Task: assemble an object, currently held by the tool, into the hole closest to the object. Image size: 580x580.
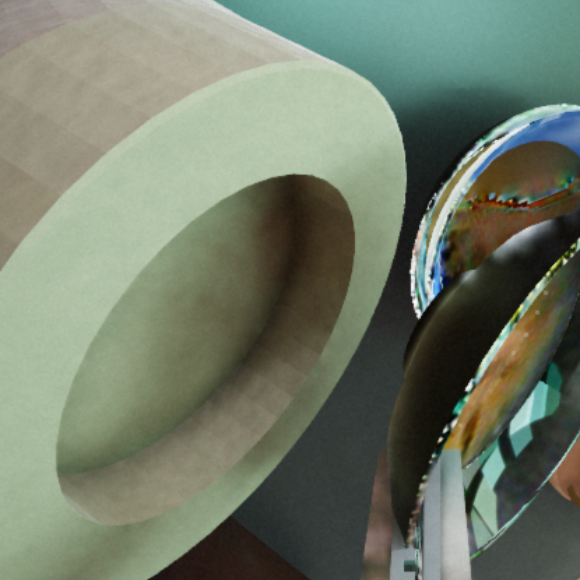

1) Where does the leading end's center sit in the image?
(448,328)
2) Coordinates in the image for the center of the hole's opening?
(234,351)
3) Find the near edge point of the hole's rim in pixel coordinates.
(114,305)
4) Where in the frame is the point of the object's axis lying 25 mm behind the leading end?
(543,391)
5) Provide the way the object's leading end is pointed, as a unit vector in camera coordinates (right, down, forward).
[-0.76, -0.46, 0.45]
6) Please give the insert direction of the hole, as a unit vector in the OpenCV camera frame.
[-0.83, -0.46, 0.31]
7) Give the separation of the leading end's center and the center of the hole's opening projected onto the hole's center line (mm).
25.1 mm
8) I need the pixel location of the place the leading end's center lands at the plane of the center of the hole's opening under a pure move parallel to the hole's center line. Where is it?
(355,274)
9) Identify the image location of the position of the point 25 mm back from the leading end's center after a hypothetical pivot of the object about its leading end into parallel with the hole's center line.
(549,388)
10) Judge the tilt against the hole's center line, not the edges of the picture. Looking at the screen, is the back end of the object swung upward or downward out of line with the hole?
downward
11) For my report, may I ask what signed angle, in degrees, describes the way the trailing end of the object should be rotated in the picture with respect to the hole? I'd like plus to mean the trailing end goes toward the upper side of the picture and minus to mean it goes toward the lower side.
+3°
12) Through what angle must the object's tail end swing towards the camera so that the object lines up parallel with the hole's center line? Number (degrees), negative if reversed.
-8
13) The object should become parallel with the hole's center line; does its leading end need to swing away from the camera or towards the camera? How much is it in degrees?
Towards, 8°
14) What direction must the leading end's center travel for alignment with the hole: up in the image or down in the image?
Down
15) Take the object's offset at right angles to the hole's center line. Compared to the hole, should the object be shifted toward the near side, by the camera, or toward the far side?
Toward the near side, 27.3 mm.
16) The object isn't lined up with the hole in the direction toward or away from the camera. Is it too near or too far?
Too far
